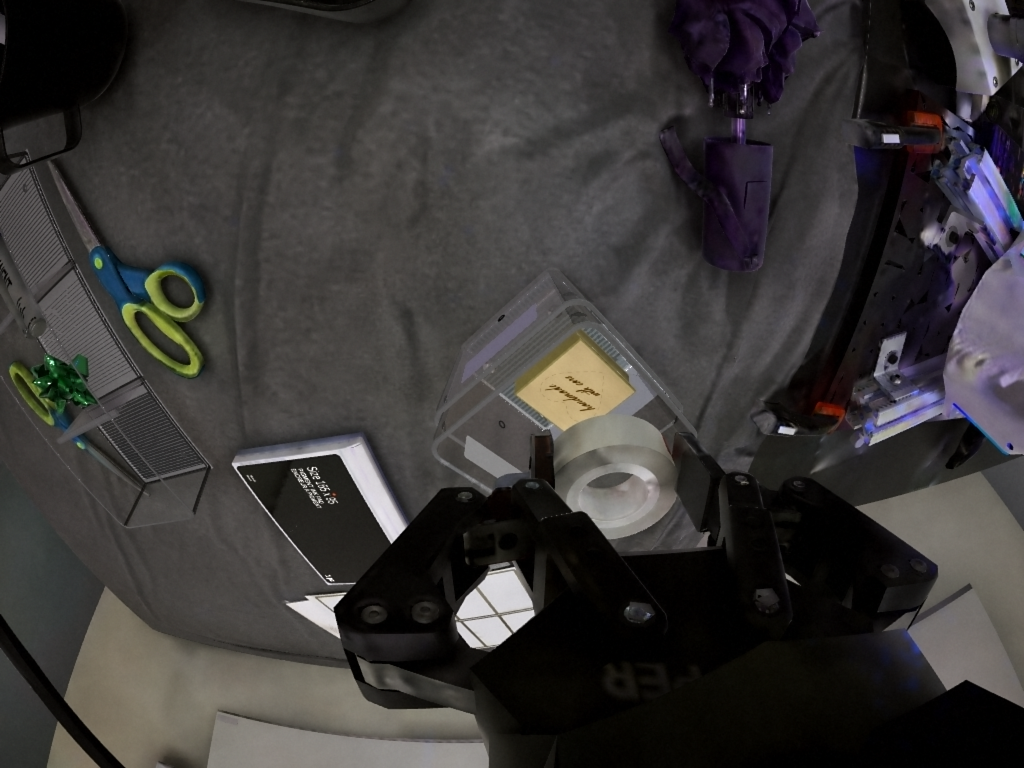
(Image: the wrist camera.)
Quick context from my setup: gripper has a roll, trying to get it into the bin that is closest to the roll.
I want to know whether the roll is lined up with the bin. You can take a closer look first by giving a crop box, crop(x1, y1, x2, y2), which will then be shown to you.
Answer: crop(350, 200, 870, 720)
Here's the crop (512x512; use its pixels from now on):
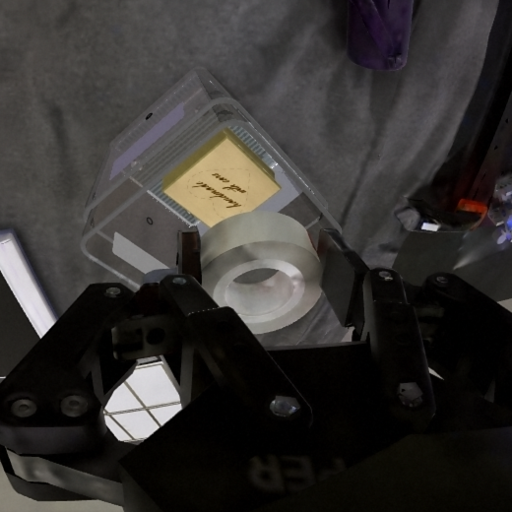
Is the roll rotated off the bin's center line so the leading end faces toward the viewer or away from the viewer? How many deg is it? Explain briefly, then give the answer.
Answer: Leading end at (252, 260)
10 mm back along its center line: (256, 277)
If it were straight, that would be at (258, 278)
The difference has a component of 1.3 px toward the viewer
At about 1.53 px/mm, that's 1.3 / 1.53 = 0.8 mm
Its tail end leans asin(0.8 / 10) = 5° that way, so its leading end points away from the viewer
Final answer: 5° away
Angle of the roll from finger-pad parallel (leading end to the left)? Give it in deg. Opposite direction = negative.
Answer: 1
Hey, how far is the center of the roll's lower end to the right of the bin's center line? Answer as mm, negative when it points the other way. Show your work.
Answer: Leading end at (252, 260), bin at (218, 242)
Gap along the axis ≈ 25.9 mm
Pushed straight in, it lands at (240, 221)
Its miss has a component of 27.1 px to the right
Scale that way ≈ 2.1 px/mm
Offset = 27.1 / 2.1 = 12.9 mm
Final answer: 12.9
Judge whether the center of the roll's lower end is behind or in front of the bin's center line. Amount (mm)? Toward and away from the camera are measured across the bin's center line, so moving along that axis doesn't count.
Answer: 9.7 mm in front
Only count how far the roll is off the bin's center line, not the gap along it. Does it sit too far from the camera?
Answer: No.
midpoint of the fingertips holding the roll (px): (258, 251)
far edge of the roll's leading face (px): (261, 300)
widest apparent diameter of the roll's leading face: 125 px
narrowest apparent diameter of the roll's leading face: 90 px
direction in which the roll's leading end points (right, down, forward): [0.02, -0.53, 0.85]
